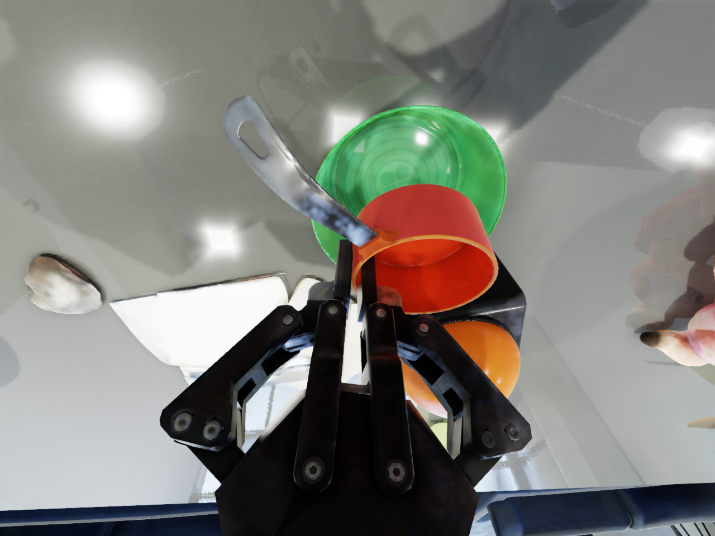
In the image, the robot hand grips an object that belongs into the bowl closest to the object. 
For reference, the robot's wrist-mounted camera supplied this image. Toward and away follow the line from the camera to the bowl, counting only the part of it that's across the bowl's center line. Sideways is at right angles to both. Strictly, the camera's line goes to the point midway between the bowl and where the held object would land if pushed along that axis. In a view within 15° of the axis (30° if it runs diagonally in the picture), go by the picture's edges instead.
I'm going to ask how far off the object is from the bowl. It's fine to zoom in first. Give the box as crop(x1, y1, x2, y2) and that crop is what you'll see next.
crop(270, 0, 600, 330)
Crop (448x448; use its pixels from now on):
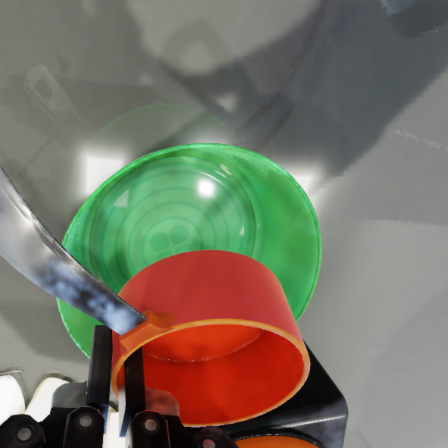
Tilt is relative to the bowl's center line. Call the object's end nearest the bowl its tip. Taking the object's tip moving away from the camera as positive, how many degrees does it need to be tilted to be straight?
15.3°
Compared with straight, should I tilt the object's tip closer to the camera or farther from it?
Farther from the camera.
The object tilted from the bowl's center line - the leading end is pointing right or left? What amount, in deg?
Right, 8.4°
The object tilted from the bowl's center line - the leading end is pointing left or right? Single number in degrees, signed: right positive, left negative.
8.4
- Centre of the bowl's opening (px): (187, 289)
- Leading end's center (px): (191, 309)
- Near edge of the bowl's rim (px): (140, 161)
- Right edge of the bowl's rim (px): (318, 237)
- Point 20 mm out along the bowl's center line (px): (195, 313)
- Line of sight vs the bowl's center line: 31.5°
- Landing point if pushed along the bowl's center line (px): (185, 291)
